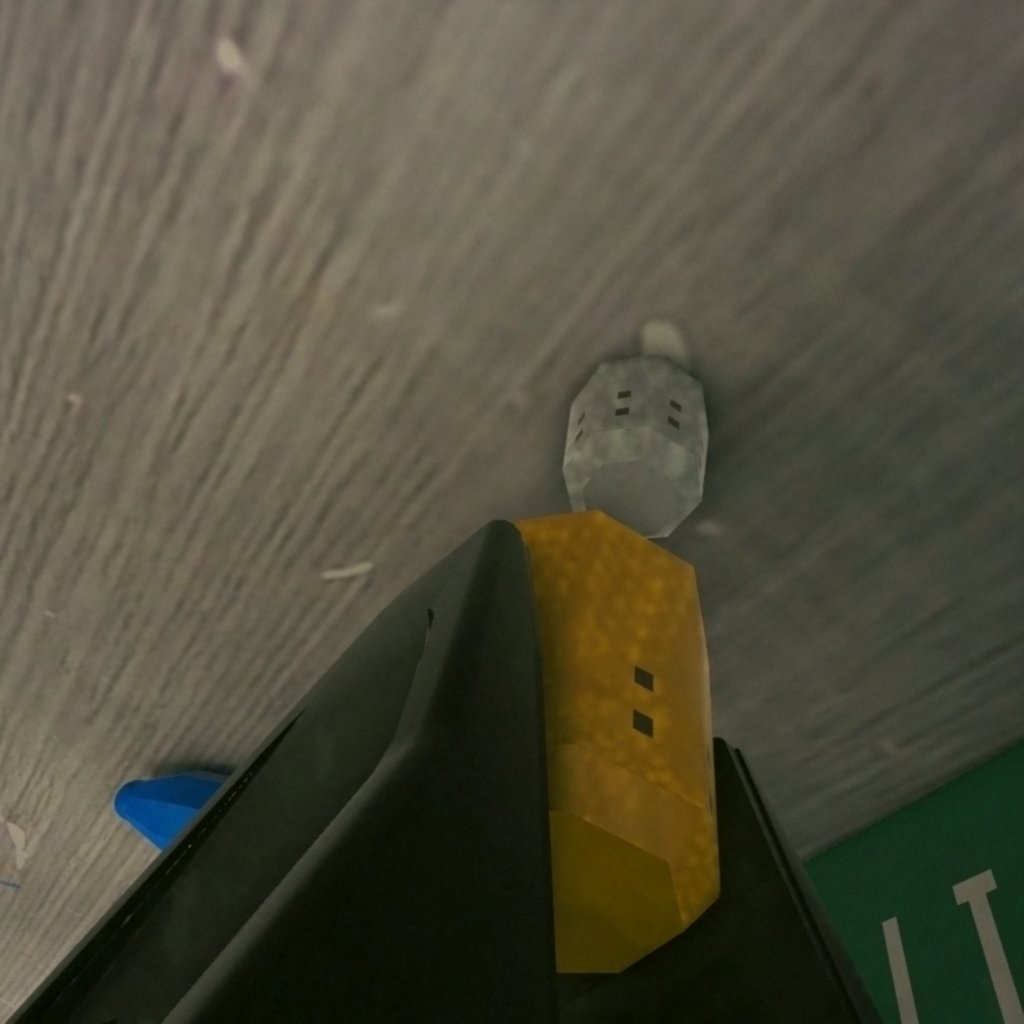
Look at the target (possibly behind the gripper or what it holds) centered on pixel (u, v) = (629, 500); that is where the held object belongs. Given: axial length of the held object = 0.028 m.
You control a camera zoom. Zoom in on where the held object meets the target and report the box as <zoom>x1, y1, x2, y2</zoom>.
<zoom>320, 300, 900, 880</zoom>
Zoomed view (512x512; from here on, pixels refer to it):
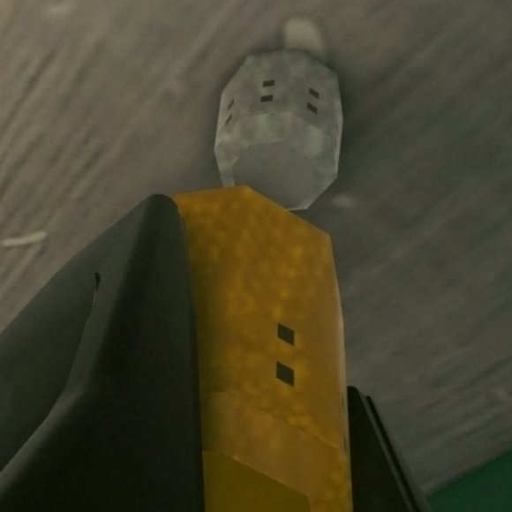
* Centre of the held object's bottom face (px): (219, 285)
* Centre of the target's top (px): (273, 177)
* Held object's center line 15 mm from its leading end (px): (208, 393)
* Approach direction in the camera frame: [0.19, -0.57, 0.80]
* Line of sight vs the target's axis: 34 degrees
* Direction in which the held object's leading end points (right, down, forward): [0.13, -0.54, 0.83]
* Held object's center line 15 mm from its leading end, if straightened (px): (198, 396)
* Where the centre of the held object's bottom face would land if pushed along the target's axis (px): (239, 182)
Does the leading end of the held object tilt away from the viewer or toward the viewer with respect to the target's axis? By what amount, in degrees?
Away, 3 degrees
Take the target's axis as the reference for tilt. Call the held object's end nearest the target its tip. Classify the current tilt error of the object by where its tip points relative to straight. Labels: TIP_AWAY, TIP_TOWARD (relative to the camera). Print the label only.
TIP_AWAY
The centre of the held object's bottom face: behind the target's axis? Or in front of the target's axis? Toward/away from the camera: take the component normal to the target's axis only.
Behind
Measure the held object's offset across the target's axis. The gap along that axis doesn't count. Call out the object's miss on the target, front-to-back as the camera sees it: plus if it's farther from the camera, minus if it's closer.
+2 mm
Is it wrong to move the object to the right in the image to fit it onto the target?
No
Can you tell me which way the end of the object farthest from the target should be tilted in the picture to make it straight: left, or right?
Left
